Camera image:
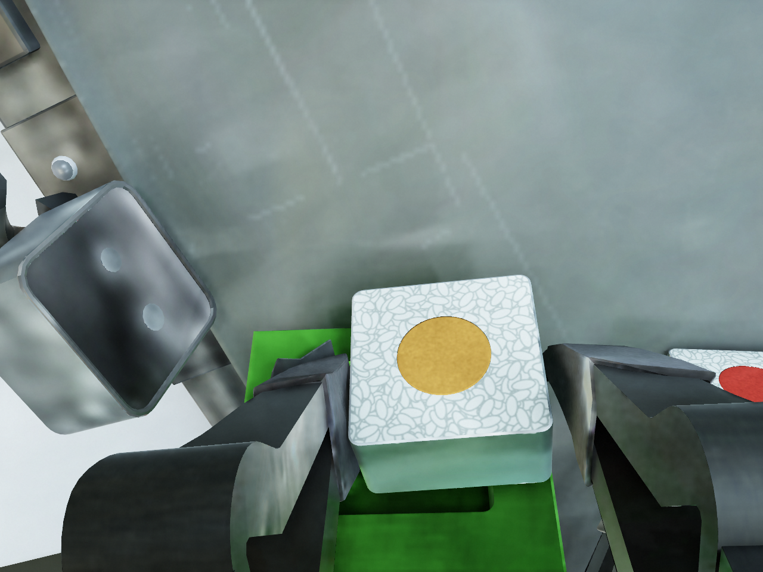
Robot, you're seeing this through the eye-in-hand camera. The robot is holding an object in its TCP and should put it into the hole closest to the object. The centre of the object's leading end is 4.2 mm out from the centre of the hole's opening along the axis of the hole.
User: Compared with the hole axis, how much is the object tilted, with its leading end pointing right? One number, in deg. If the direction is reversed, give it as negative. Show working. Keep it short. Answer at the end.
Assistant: Leading end at [453, 409]
20 mm back along its center line: [444, 357]
If it were straight, that would be at [454, 356]
The difference has a component of 9.4 px left
At about 5.13 px/mm, that's 9.4 / 5.13 = 1.8 mm
Its back end leans asin(1.8 / 20) = 5° that way, so its leading end points right
So: 5
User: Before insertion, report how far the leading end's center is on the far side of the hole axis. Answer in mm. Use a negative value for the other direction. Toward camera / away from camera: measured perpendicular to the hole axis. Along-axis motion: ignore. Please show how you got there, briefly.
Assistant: Leading end at [453, 409], hole at [399, 431]
Gap along the axis ≈ 4.2 mm
Pushed straight in, it lands at [453, 419]
Its miss has a component of 10.8 px to the far side
Scale that way ≈ 4.04 px/mm
Offset = 10.8 / 4.04 = 2.7 mm
So: 2.7
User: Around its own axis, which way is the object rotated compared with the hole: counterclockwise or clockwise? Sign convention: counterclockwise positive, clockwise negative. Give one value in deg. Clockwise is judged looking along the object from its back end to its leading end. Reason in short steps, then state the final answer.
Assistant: Across its leading end, its midline runs from [367, 415] to [541, 402]
Matched to the hole, that would run from [367, 415] to [541, 402]
So it's rolled about 0°
So: 0
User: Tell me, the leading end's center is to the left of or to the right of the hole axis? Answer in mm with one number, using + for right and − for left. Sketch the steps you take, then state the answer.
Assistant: Leading end at [453, 409], hole at [399, 431]
Gap along the axis ≈ 4.2 mm
Pushed straight in, it lands at [453, 419]
Its miss has a component of 54.2 px right
Scale that way ≈ 4.58 px/mm
Offset = 54.2 / 4.58 = 11.8 mm
So: 11.8
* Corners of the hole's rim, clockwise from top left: [316, 362], [480, 356], [495, 511], [306, 515]
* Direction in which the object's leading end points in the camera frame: [0.15, 0.63, 0.76]
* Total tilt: 5°
